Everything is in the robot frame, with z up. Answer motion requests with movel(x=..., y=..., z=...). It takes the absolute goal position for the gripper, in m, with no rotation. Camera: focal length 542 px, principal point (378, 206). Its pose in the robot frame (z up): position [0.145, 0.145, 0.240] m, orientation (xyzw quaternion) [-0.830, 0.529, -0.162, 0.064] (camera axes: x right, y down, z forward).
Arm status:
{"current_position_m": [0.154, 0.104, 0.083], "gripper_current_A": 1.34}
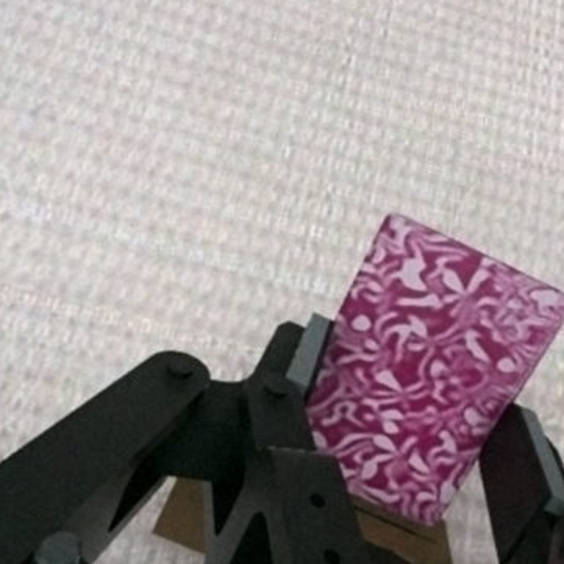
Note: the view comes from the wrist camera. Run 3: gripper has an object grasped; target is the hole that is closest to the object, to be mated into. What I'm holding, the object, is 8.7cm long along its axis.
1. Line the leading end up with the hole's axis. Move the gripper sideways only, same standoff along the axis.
movel(x=0.153, y=0.109, z=0.084)
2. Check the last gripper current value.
1.34 A
